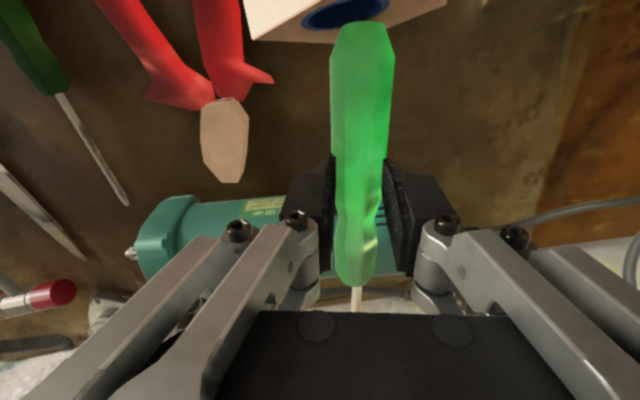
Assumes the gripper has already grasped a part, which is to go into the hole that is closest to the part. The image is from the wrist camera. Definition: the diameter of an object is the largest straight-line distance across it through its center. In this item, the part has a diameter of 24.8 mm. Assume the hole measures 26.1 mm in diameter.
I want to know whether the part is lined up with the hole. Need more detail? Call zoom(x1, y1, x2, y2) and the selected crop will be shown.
zoom(180, 0, 540, 360)
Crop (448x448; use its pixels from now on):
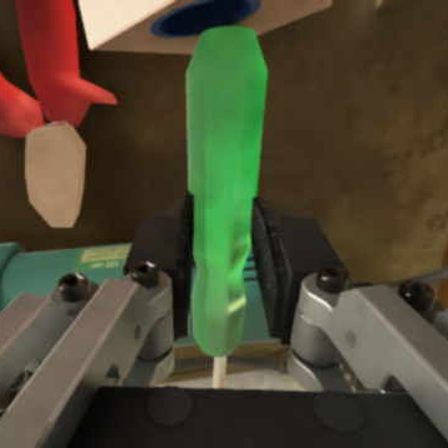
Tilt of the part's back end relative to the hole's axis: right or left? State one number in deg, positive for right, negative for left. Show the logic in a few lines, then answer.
Leading end at (227, 33)
50 mm back along its center line: (221, 197)
If it were straight, that would be at (249, 196)
The difference has a component of 27.1 px left
At about 2.98 px/mm, that's 27.1 / 2.98 = 9.1 mm
Its back end leans asin(9.1 / 50) = 10° that way, so its leading end points right
Final answer: -10
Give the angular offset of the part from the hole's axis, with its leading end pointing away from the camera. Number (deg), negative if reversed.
0
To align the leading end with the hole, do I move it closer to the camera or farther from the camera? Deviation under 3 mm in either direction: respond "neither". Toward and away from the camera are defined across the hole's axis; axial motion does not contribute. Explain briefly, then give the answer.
Leading end at (227, 33), hole at (204, 19)
Gap along the axis ≈ 2.9 mm
Pushed straight in, it lands at (226, 22)
Its miss has a component of 8.6 px farther from the camera
Scale that way ≈ 1.01 px/mm
Offset = 8.6 / 1.01 = 8.5 mm
Final answer: closer
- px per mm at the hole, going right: 3.6
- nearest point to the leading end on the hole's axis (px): (206, 30)
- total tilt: 10°
